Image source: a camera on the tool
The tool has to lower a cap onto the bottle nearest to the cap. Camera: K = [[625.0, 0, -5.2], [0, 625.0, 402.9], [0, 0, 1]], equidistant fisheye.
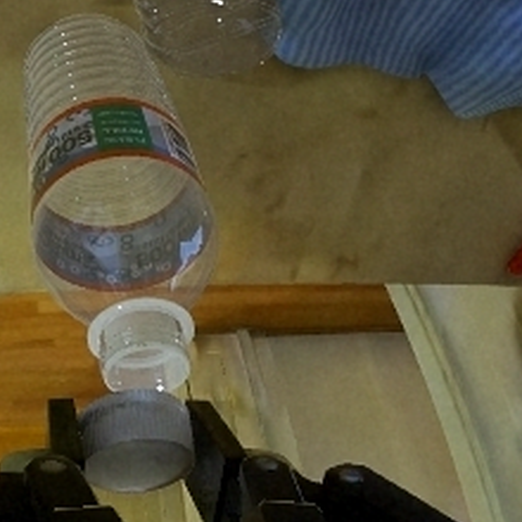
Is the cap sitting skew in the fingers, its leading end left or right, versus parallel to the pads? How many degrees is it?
left, 0.6°
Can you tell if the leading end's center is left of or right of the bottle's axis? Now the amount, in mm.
left, 5.6 mm
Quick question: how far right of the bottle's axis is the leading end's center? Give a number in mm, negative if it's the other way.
-5.6
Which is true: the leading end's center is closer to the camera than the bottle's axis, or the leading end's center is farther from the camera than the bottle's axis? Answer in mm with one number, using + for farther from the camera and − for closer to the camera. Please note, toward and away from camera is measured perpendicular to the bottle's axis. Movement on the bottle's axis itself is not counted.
-2.3
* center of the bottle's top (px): (147, 373)
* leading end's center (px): (132, 420)
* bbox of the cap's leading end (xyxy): [75, 387, 188, 449]
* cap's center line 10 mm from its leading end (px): (136, 453)
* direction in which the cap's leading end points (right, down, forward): [0.02, -0.82, 0.56]
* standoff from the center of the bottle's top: 16.1 mm
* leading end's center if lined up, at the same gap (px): (153, 422)
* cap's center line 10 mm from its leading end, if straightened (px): (136, 453)
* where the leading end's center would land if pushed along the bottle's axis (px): (126, 371)
